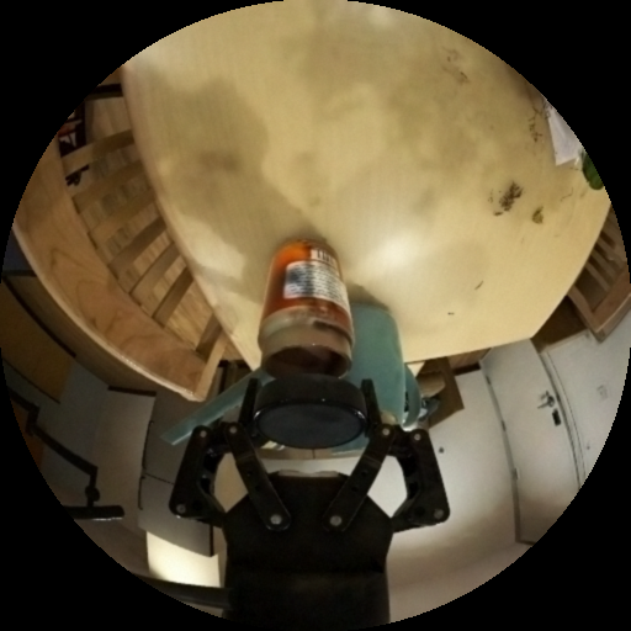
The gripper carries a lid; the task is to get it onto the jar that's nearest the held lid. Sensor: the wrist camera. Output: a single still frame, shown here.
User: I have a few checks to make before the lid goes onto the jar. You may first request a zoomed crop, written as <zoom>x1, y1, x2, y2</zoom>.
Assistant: <zoom>200, 300, 390, 490</zoom>
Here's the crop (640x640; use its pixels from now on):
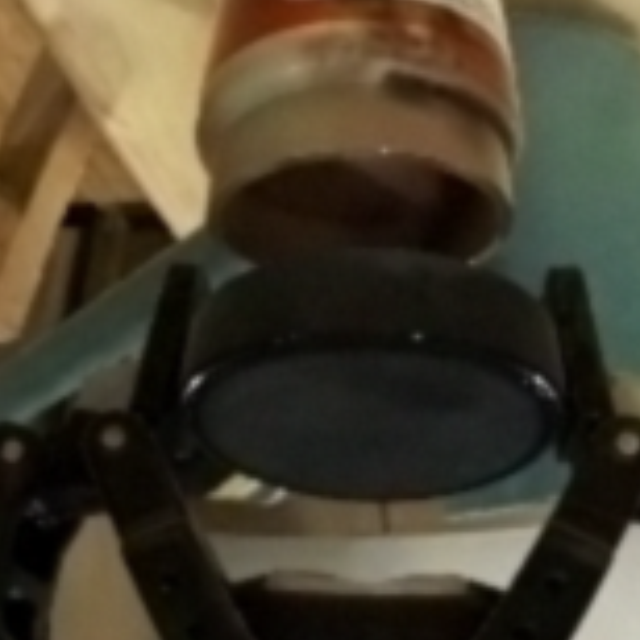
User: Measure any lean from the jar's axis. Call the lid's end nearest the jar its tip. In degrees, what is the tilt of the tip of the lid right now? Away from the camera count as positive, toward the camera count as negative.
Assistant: +15°
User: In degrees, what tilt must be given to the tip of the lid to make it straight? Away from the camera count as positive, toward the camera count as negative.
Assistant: -15°
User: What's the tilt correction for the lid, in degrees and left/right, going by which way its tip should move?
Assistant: 2° left
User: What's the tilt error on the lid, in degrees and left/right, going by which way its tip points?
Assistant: 2° right
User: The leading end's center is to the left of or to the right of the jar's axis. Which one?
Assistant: Right
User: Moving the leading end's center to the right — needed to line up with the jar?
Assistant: No
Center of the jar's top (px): [359, 234]
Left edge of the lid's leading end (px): [192, 353]
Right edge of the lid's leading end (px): [554, 359]
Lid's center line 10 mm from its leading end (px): [372, 405]
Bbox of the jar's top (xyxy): [204, 150, 514, 292]
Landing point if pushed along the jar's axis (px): [370, 241]
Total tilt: 15°
